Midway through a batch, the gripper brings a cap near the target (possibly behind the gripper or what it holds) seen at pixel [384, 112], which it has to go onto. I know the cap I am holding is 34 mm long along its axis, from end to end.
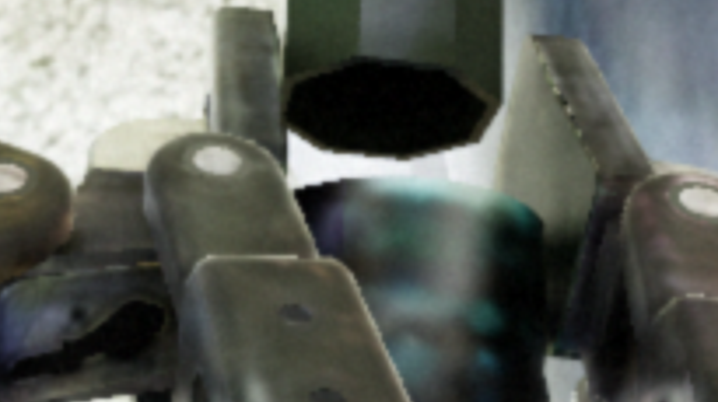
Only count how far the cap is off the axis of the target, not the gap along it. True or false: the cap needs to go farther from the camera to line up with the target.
False
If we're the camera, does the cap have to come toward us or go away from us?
toward us
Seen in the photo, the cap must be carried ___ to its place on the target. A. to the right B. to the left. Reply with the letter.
B
